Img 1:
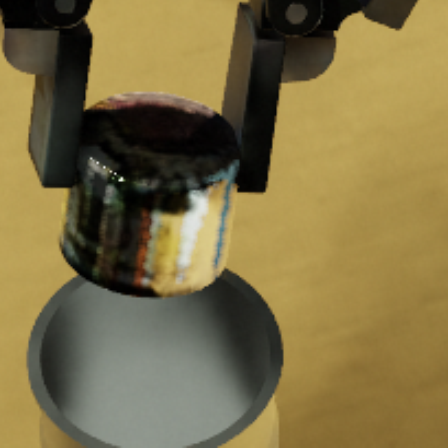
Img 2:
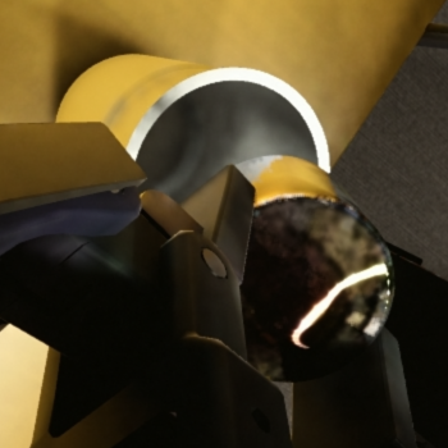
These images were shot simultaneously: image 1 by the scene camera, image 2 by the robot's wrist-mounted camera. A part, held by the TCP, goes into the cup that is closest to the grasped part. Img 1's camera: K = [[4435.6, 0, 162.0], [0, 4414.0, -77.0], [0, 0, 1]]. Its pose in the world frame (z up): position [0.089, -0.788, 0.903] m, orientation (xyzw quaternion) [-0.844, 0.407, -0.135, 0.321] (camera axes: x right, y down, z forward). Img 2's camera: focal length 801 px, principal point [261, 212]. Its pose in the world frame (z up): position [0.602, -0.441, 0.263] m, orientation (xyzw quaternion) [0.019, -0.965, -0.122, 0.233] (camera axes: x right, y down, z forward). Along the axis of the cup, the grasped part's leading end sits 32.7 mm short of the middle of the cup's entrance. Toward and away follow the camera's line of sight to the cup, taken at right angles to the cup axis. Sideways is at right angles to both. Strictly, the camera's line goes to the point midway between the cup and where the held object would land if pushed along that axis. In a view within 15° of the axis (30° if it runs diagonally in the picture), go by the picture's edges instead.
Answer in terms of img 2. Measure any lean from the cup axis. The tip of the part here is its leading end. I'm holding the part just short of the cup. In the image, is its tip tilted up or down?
Up

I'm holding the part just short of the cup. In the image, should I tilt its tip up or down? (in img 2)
Down

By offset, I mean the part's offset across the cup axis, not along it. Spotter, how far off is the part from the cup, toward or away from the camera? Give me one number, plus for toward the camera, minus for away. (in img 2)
+1.1 mm

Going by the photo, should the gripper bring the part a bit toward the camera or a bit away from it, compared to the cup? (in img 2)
A bit away from the camera, 1.1 mm.

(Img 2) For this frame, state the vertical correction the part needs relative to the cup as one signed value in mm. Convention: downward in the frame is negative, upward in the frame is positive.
+6.3 mm

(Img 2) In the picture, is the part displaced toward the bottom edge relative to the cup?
Yes

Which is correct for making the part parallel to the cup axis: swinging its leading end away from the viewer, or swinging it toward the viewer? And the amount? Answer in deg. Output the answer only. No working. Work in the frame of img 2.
toward, 15 degrees

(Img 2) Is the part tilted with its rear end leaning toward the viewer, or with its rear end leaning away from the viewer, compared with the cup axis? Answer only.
toward
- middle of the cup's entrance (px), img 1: [154, 357]
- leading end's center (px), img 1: [142, 248]
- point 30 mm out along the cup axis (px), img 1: [150, 278]
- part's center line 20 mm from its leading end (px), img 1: [152, 174]
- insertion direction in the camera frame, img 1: [0.03, 0.65, 0.76]
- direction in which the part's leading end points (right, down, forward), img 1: [-0.11, 0.85, 0.52]
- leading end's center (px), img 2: [273, 238]
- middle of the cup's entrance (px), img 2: [229, 183]
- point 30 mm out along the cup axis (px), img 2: [285, 212]
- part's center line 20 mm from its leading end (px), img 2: [287, 275]
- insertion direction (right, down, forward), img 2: [-0.44, -0.24, 0.86]
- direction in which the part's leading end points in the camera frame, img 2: [-0.12, -0.32, 0.94]
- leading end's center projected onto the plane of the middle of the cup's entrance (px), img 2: [213, 203]
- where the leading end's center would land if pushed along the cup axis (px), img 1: [147, 334]
